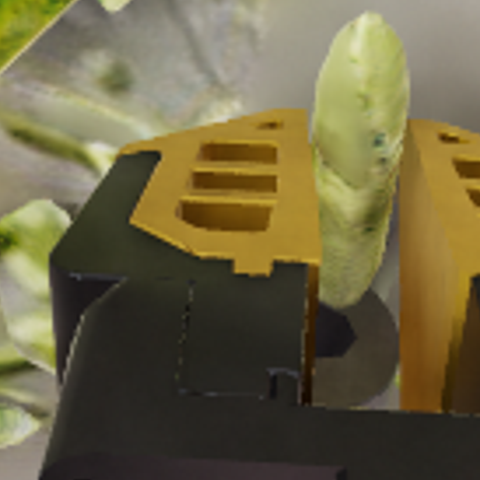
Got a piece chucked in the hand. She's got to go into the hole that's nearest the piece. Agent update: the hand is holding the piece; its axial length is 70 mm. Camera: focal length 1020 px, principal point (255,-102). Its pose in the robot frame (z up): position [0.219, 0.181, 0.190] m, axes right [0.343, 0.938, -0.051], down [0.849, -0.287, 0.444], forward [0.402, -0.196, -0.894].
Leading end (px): (335,303)
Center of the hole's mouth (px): (314,329)
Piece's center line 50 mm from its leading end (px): (360,113)
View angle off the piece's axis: 32 degrees
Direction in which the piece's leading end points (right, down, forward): [-0.03, 0.81, 0.59]
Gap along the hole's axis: 1 mm
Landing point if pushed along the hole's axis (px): (334,308)

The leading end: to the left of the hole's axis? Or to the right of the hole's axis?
Right

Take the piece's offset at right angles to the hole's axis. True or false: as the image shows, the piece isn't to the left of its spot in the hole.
True

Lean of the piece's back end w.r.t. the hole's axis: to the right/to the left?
Left

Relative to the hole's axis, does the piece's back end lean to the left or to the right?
Left

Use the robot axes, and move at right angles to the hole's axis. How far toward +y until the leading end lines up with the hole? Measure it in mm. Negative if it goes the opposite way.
-3

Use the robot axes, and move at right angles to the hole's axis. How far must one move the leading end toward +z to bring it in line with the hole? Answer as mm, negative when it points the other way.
5

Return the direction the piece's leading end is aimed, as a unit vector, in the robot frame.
[0.91, -0.37, -0.17]

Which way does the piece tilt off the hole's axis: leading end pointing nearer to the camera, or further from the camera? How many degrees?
Further, 11 degrees

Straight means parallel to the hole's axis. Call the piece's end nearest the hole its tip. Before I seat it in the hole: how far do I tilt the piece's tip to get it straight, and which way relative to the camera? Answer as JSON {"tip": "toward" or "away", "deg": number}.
{"tip": "toward", "deg": 11}

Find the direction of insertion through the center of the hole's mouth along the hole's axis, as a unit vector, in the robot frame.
[0.88, -0.47, 0.00]

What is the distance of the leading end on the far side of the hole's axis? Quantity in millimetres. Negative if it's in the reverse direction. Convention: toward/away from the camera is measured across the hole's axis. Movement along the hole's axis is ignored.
6

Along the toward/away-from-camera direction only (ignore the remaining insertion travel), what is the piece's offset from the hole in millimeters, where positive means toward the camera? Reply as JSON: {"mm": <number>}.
{"mm": -6}
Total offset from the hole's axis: 6 mm
